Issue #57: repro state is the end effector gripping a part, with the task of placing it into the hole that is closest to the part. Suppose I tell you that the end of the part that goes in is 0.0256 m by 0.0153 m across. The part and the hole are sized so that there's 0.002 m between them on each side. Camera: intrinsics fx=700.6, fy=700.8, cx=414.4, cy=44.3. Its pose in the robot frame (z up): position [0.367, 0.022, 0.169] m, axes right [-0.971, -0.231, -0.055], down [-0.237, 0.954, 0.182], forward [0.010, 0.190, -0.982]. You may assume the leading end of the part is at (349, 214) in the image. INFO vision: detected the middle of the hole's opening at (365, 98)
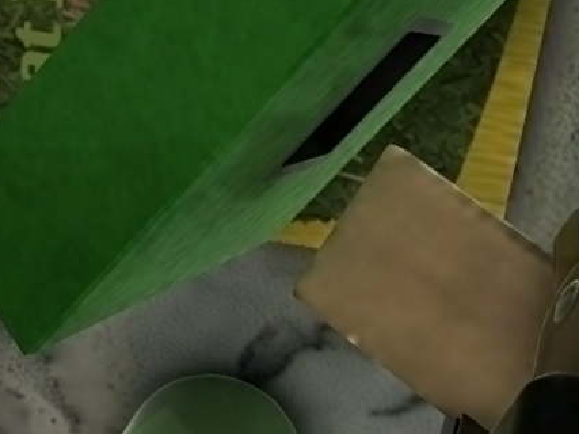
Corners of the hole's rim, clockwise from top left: (410, 30), (442, 36), (329, 153), (278, 168)
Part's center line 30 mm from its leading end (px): (521, 336)
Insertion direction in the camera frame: [-0.68, -0.70, 0.22]
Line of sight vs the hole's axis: 77°
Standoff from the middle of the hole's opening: 12.6 mm
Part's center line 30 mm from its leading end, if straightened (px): (490, 376)
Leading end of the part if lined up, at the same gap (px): (417, 155)
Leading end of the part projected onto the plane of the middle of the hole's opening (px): (295, 152)

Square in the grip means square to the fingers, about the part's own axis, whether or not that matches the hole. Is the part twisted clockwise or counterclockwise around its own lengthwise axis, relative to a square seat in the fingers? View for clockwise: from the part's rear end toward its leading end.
Clockwise

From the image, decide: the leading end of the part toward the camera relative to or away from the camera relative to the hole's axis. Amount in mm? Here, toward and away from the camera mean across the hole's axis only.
Toward, 4.2 mm

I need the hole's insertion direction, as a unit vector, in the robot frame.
[0.83, -0.47, -0.31]

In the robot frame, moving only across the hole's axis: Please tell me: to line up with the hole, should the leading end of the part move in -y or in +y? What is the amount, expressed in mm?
-y, 8.6 mm

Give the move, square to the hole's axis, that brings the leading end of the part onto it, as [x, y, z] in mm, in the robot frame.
[-8.0, -8.6, -8.2]

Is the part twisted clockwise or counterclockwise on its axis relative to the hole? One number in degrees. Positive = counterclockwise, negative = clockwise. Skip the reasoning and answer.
-14

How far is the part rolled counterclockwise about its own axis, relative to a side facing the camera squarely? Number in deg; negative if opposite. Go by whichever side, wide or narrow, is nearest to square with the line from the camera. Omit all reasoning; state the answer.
+7

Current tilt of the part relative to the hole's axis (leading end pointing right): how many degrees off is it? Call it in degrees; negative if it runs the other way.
-14
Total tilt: 14°
